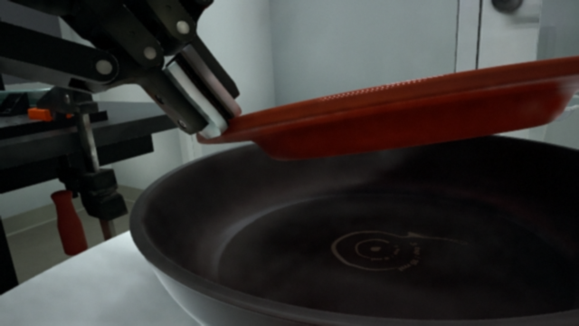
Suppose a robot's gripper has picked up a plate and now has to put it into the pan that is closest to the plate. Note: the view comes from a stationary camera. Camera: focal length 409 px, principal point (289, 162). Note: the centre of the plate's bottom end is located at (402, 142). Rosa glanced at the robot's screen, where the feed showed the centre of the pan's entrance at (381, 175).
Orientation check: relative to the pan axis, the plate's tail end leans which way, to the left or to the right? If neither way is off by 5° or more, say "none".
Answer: Left

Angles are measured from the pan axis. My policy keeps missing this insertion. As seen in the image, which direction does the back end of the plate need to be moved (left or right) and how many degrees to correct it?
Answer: Right, 8 degrees

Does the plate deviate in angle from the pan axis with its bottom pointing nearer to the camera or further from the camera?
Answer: Nearer

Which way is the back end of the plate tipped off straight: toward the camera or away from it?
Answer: The back end is tipped away from the camera.

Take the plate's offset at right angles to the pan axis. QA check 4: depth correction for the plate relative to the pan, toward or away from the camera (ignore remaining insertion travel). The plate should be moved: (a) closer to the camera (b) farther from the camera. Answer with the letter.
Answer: a

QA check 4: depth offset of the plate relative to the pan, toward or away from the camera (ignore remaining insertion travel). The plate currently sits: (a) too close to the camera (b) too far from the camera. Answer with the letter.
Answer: b

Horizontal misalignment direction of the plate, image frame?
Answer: right

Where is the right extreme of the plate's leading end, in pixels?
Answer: (545, 122)

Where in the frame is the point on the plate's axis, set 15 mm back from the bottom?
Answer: (398, 120)

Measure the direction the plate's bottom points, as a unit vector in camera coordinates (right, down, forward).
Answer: [0.15, 0.99, 0.04]

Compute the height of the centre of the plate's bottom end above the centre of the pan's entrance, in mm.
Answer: 20

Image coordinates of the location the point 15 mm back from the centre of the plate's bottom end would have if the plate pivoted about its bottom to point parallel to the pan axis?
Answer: (402, 120)

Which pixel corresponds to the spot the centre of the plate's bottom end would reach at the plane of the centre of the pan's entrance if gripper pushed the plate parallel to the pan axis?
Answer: (401, 172)

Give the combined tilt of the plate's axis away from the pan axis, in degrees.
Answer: 14
